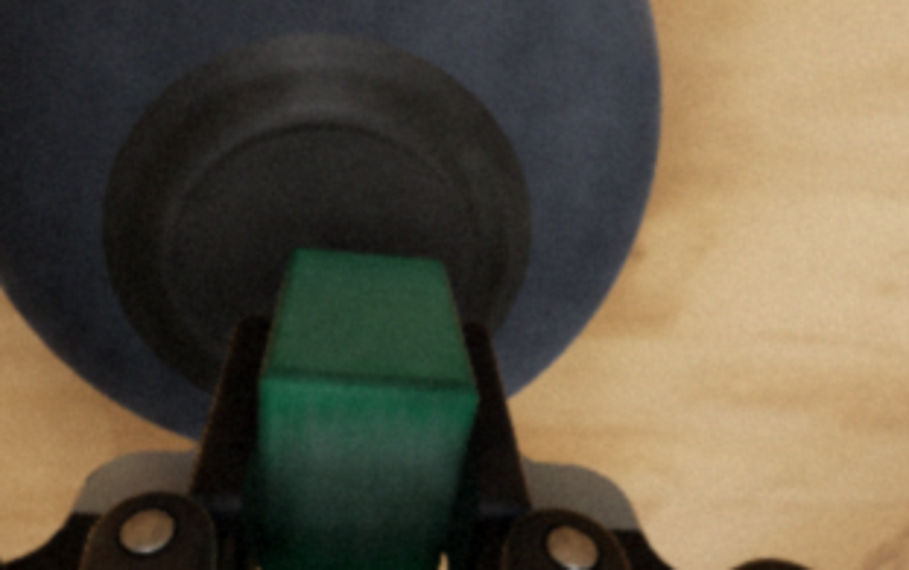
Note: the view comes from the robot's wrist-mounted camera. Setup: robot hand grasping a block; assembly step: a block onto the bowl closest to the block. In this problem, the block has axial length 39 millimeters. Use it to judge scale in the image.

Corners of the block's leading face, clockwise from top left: [290, 243], [445, 256], [416, 426], [285, 417]

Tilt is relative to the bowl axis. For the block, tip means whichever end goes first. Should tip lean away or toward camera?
toward

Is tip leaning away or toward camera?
away

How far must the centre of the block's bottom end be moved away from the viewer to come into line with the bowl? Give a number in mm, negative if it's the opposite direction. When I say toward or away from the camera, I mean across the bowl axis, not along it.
-7.9

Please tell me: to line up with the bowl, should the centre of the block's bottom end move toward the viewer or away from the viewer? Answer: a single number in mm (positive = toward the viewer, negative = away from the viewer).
7.9
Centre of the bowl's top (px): [323, 273]

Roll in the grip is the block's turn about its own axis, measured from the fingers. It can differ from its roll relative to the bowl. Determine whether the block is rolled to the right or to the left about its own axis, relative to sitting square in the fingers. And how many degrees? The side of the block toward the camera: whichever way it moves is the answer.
Right, 2°
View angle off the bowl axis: 30°
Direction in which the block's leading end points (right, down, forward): [-0.01, -0.54, 0.84]

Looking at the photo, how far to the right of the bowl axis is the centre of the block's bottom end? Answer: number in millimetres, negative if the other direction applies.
5.2

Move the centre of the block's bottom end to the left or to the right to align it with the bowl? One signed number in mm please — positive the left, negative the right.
5.2

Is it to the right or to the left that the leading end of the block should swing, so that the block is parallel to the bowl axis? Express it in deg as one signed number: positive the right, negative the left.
-4

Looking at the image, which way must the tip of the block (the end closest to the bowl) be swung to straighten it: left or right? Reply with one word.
left
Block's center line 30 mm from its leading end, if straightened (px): [374, 468]
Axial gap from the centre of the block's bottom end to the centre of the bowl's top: 12.1 mm
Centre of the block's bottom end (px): [359, 343]
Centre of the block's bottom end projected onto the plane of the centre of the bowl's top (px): [354, 306]
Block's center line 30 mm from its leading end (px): [358, 454]
